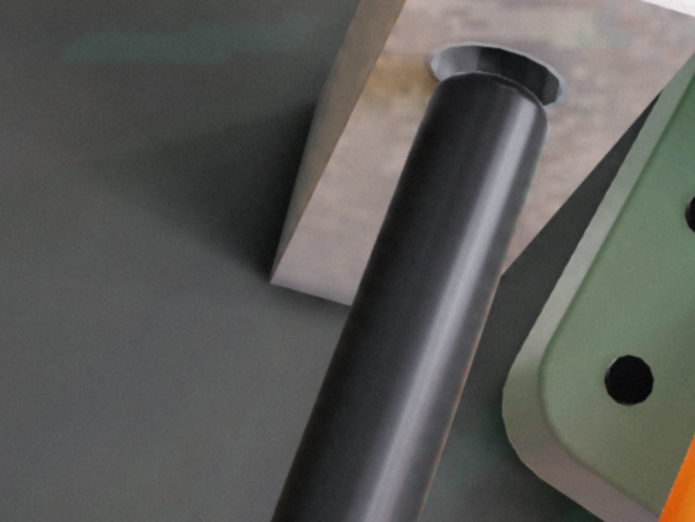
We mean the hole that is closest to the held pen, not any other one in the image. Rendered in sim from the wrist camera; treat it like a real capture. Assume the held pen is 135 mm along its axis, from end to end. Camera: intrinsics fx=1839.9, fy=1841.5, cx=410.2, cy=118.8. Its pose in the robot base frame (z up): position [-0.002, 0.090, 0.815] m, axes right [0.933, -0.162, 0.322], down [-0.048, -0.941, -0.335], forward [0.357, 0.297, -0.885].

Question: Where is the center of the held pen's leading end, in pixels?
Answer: (495, 98)

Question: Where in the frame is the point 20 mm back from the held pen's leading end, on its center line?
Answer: (427, 289)

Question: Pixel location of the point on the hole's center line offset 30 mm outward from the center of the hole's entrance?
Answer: (423, 398)

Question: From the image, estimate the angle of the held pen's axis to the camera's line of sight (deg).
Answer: 59

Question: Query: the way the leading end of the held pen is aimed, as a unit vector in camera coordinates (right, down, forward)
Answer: [0.31, -0.81, 0.50]

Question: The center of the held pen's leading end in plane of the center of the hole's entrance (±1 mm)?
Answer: Yes

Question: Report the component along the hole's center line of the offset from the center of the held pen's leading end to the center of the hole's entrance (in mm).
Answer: 0.9

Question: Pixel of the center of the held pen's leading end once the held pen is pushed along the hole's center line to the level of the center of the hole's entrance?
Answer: (497, 89)

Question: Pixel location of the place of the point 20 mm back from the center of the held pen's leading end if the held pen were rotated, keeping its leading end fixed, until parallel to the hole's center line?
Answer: (448, 304)

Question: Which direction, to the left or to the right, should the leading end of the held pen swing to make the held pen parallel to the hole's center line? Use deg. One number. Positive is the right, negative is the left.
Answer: -6

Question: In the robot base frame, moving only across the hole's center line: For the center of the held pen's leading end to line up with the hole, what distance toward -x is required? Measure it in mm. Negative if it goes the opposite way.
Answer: 0.9

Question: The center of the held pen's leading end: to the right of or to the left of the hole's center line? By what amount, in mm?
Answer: 0.3 mm right

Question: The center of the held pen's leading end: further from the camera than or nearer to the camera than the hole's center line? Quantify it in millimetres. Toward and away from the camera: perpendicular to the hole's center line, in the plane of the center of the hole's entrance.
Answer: 2.2 mm further

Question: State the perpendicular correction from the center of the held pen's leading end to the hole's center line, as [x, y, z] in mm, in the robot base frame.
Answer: [-0.9, 0.4, 2.0]

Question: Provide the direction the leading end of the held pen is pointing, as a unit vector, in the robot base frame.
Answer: [0.50, 0.86, -0.07]

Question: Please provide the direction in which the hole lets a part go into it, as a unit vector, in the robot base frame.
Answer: [0.39, 0.92, 0.00]

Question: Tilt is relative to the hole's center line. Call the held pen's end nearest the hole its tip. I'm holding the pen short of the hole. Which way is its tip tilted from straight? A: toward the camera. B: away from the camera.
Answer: B

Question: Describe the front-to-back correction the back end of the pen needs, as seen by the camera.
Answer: Leaning away from the camera
